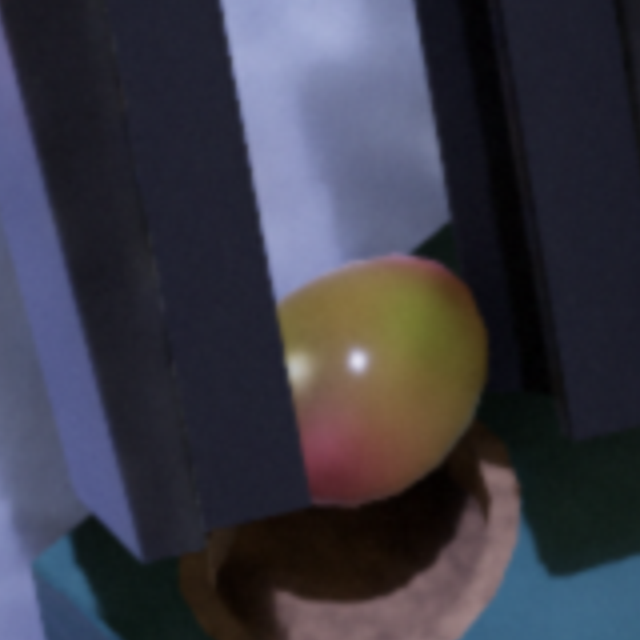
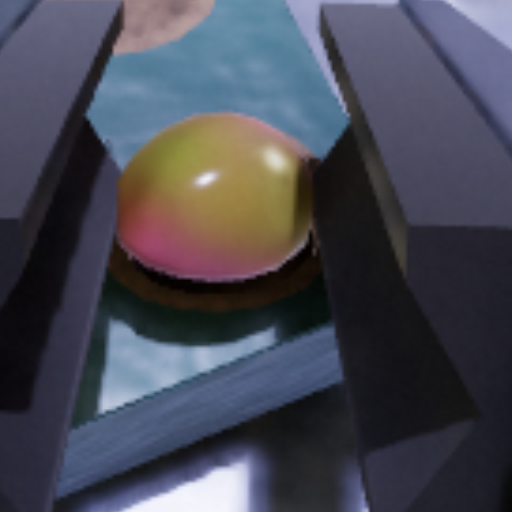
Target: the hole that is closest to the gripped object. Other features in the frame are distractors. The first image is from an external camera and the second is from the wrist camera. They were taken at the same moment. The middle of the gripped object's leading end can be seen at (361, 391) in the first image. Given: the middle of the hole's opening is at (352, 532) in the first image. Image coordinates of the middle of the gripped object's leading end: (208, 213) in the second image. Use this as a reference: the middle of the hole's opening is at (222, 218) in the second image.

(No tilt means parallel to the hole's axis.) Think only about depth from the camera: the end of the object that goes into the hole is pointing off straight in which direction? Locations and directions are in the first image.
Away from the camera
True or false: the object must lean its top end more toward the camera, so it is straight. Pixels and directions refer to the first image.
False
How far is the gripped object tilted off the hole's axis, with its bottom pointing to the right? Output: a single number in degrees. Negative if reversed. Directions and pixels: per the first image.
8
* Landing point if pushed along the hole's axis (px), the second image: (196, 256)
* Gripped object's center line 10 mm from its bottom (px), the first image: (338, 328)
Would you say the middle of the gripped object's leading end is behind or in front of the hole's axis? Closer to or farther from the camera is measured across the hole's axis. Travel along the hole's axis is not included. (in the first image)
Behind
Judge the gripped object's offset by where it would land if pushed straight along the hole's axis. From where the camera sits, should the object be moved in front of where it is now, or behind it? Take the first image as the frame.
in front
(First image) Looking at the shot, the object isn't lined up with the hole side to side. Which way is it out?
Right
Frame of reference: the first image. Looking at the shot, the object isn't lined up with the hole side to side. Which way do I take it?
Left
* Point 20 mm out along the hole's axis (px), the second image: (248, 131)
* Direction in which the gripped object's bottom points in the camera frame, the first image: [0.29, 0.46, 0.84]
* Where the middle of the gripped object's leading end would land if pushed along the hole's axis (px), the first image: (366, 472)
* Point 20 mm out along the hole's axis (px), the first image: (341, 383)
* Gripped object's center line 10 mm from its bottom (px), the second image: (236, 164)
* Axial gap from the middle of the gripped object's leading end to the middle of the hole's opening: 11 mm
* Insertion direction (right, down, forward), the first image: [0.15, 0.56, 0.81]
